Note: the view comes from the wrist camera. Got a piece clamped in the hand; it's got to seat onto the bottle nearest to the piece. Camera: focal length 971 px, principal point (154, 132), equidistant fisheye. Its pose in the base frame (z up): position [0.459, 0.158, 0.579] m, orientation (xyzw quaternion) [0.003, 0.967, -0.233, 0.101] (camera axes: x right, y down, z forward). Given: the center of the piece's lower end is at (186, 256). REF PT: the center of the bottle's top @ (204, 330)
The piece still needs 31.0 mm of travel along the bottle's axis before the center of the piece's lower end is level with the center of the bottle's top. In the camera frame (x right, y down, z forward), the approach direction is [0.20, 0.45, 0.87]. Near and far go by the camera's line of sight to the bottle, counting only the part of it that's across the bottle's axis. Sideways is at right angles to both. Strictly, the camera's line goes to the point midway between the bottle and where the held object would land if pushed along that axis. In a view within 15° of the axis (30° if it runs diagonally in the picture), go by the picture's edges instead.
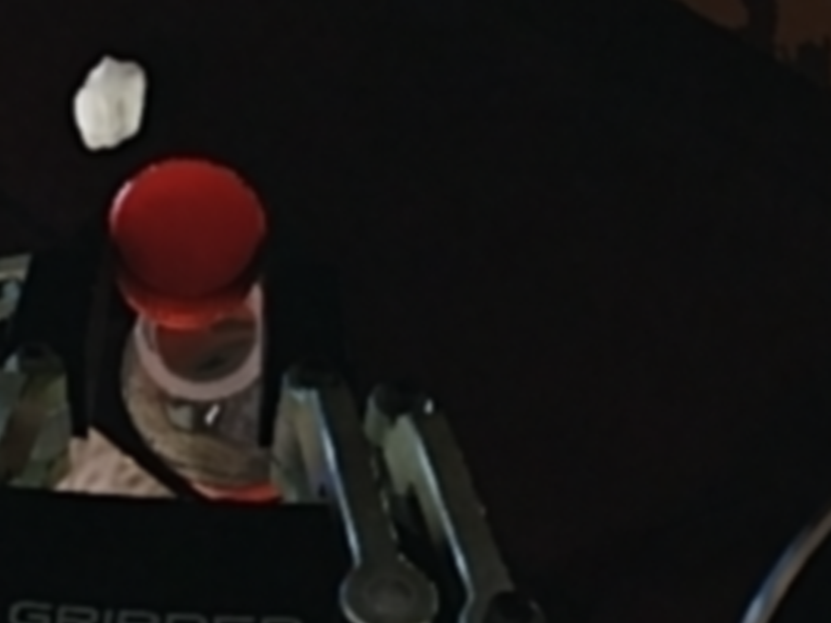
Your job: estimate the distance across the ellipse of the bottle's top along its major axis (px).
139
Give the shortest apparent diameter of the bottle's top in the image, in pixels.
131
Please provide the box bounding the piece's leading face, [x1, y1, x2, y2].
[112, 189, 260, 328]
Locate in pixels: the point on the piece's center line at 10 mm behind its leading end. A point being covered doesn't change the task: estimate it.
(186, 240)
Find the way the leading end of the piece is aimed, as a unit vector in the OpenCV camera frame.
[0.02, 0.45, 0.89]
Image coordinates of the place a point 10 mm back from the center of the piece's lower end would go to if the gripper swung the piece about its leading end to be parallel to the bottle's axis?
(177, 239)
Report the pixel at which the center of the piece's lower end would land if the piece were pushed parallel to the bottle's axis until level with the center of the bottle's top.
(208, 300)
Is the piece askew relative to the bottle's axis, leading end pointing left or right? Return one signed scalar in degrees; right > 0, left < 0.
-9
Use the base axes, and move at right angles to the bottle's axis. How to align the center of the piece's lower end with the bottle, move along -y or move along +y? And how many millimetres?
7.3 mm +y
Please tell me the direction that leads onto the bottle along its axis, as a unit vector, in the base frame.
[0.00, 0.00, -1.00]
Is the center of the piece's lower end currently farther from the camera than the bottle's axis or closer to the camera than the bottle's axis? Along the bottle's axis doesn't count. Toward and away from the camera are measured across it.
farther
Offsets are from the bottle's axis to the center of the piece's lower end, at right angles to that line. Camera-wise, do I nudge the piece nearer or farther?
nearer
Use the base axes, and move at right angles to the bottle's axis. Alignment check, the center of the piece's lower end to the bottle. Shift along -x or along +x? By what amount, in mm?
0.8 mm +x
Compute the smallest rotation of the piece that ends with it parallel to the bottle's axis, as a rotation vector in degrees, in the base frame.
[0, 11, 0]
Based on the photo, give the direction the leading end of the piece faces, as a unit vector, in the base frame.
[0.18, 0.00, -0.98]
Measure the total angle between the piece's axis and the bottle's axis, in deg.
11
